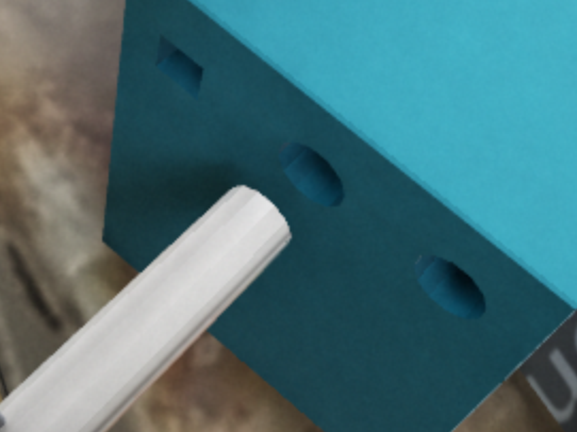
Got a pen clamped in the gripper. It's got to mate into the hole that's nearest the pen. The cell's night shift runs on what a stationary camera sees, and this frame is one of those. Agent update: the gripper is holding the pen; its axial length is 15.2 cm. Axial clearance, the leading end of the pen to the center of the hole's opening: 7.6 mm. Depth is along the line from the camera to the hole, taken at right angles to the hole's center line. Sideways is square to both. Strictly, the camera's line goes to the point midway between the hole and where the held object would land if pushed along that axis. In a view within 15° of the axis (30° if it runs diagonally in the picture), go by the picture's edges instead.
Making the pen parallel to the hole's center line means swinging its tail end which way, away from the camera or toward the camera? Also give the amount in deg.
Toward, 1°
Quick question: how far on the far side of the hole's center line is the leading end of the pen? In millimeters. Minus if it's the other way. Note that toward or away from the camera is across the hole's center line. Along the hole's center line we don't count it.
3.0
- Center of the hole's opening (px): (311,174)
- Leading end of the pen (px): (260,216)
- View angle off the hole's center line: 62°
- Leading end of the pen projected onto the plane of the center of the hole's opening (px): (299,178)
